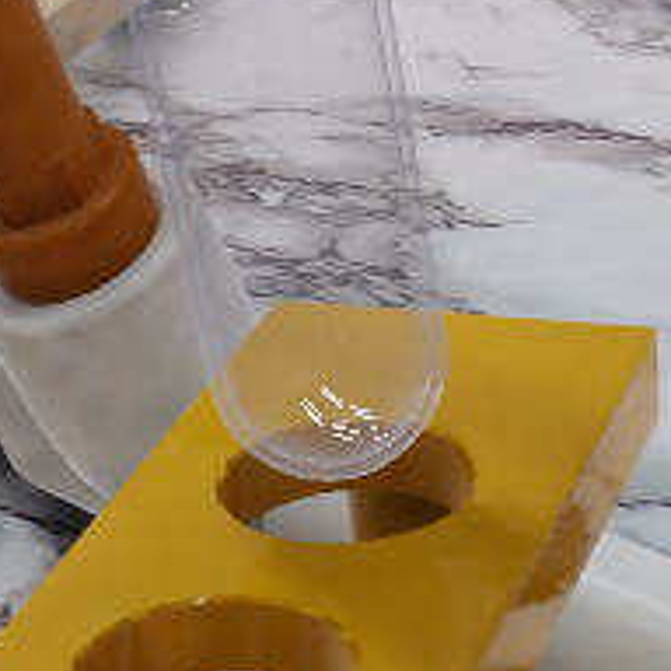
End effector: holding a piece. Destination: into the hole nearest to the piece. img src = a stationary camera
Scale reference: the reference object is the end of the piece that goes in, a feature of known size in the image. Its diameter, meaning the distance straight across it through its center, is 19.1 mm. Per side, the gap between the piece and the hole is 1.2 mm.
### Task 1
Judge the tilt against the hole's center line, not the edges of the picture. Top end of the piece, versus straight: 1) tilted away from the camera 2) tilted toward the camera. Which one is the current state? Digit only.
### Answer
1

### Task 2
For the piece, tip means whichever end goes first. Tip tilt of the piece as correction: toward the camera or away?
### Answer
As correction, the tip should be tilted 11° away from the camera.

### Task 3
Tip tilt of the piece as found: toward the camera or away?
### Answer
As found, the tip is tilted 11° toward the camera.

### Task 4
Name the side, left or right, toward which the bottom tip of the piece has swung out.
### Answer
right

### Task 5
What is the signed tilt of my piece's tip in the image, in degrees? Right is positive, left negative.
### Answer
7°

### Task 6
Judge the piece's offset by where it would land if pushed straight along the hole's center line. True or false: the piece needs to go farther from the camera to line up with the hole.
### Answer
True

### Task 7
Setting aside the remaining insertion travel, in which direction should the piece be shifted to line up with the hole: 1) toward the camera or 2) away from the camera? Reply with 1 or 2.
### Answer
2
